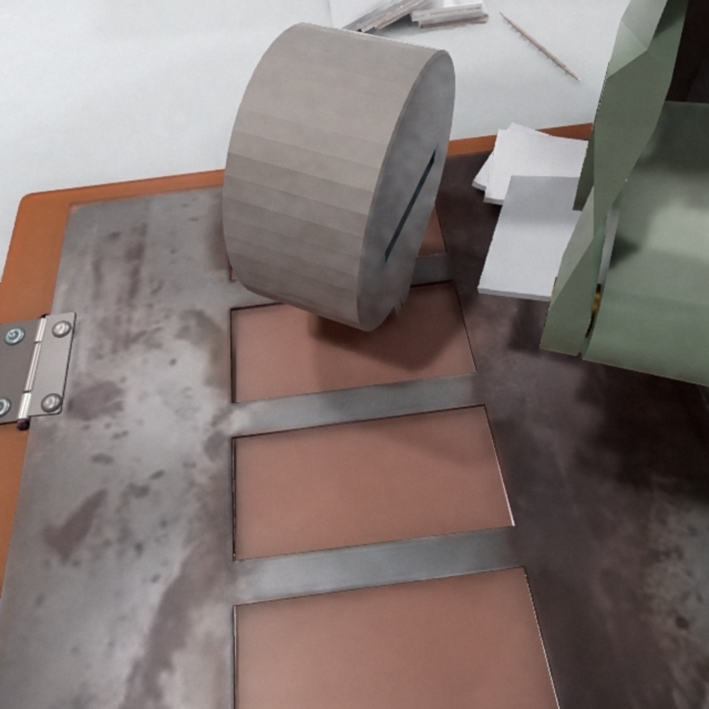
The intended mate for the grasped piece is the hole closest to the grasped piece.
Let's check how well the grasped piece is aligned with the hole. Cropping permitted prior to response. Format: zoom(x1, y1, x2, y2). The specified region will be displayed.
zoom(300, 0, 620, 320)
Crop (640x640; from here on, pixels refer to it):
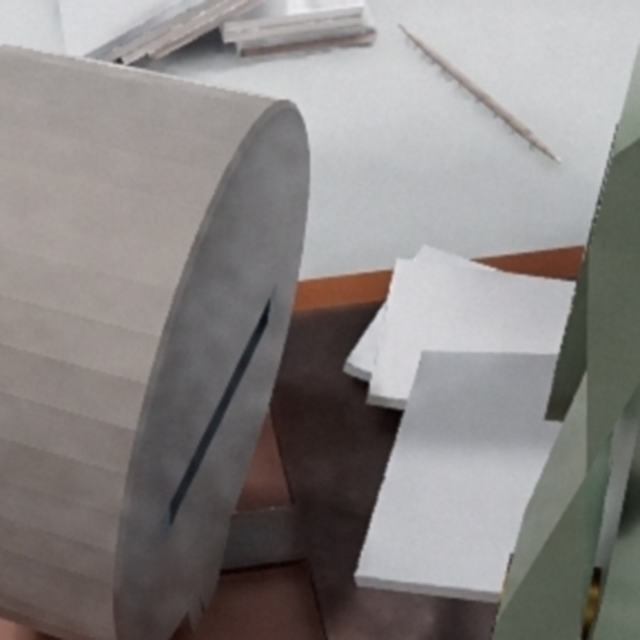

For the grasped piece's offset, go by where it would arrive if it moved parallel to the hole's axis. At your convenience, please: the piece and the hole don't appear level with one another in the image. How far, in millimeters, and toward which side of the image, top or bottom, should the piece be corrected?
Toward the top, 1 mm

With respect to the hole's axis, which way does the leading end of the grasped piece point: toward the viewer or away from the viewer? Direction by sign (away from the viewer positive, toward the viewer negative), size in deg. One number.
10

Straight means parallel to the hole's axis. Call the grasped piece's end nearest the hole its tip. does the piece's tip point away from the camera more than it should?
yes

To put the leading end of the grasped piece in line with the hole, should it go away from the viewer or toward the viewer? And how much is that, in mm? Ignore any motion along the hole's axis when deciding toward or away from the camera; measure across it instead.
Toward, 1 mm

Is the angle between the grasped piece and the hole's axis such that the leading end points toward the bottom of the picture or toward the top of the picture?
Down

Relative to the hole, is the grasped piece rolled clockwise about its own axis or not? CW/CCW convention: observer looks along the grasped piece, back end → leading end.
No

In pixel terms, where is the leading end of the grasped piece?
(390, 463)

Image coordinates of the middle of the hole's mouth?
(222, 407)

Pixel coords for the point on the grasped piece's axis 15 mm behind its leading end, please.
(516, 472)

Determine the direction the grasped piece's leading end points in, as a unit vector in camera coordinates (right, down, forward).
[-0.89, -0.17, 0.43]

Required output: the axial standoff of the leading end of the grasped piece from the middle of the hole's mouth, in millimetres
23 mm

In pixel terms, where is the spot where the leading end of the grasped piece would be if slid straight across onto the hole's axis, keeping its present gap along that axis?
(393, 454)

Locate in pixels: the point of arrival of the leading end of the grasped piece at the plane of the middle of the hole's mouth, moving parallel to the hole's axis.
(221, 416)
